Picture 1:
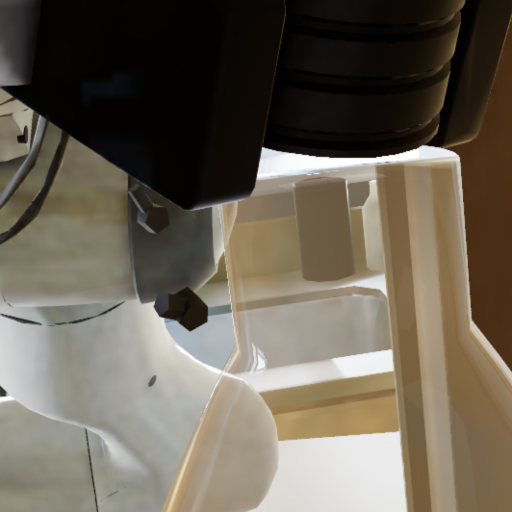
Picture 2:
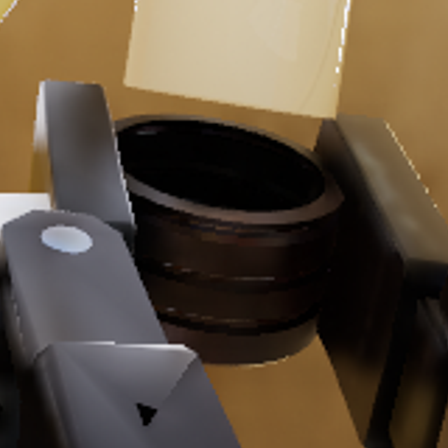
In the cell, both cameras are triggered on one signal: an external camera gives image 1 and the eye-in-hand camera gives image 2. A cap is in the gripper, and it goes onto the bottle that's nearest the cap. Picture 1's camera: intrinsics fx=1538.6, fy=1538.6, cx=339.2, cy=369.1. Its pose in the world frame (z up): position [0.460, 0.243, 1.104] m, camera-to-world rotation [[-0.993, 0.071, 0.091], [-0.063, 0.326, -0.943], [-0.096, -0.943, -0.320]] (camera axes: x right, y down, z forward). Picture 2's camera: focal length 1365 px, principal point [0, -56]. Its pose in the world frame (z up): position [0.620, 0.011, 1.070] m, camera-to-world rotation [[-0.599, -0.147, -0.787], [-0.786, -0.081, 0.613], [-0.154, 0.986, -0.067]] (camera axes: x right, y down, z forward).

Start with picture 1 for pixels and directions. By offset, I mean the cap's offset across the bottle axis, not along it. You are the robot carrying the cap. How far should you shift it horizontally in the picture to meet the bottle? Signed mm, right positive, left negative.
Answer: +3.6 mm

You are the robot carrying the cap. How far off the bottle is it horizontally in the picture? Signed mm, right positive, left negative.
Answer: -3.6 mm

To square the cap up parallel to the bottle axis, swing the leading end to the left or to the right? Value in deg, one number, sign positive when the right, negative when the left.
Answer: 15

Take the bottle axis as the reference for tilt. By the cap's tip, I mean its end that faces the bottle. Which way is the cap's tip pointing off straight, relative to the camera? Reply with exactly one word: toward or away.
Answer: away

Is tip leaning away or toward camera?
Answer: away

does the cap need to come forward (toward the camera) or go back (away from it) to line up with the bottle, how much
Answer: forward, 2.0 mm

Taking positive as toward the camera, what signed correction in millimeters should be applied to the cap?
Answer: +2.0 mm
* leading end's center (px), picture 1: [295, 101]
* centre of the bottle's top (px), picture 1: [337, 169]
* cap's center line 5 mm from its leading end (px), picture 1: [303, 54]
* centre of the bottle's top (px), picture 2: [228, 101]
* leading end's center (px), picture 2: [216, 162]
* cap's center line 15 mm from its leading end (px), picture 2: [196, 278]
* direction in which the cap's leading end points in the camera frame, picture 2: [0.12, -0.96, -0.26]
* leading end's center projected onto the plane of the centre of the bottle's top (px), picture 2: [225, 101]
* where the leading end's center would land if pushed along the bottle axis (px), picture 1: [302, 169]
